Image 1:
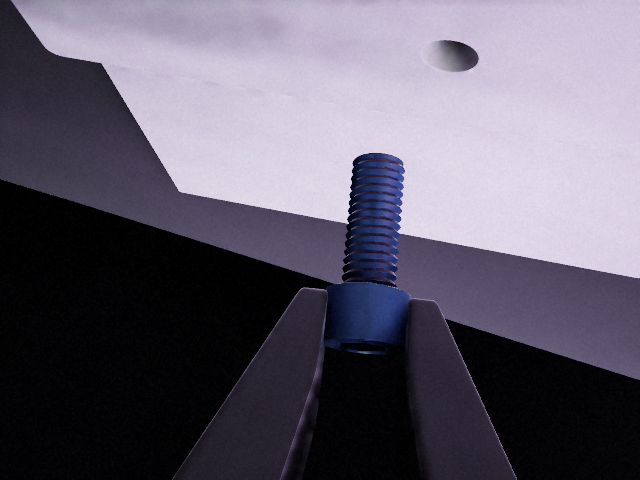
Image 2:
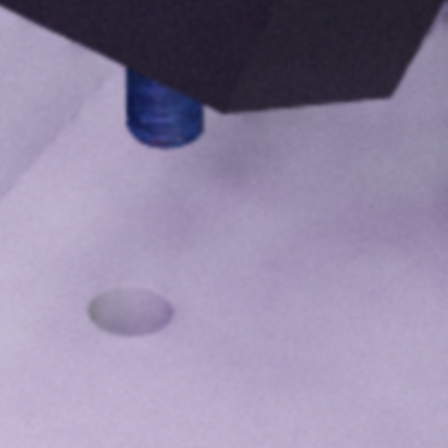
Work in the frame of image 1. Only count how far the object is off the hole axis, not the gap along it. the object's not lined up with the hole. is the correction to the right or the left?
to the right
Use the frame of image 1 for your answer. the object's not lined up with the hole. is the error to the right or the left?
to the left
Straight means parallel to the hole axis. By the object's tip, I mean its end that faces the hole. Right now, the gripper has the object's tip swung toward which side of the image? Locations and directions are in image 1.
Left
